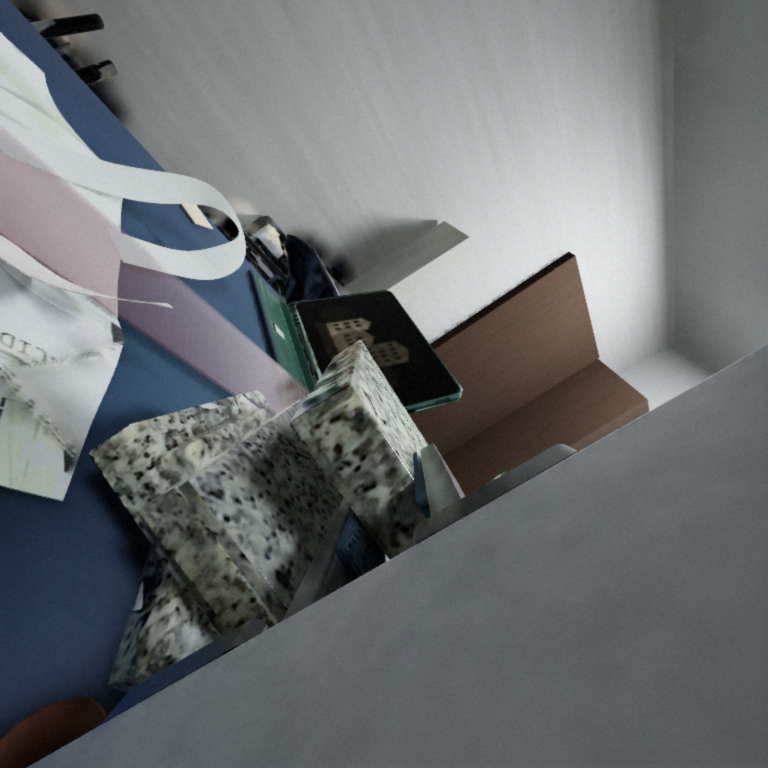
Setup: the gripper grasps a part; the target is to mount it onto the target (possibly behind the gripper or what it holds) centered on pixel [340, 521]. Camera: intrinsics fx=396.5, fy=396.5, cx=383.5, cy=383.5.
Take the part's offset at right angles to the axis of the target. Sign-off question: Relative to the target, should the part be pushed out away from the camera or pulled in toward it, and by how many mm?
In toward the camera, 5.3 mm
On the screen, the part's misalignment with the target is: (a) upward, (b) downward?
(a) upward
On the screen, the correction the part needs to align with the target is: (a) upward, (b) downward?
(b) downward
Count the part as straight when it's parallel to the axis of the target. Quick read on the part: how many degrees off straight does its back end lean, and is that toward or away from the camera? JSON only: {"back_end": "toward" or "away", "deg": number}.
{"back_end": "away", "deg": 4}
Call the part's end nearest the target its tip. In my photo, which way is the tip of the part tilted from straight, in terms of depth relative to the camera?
Toward the camera
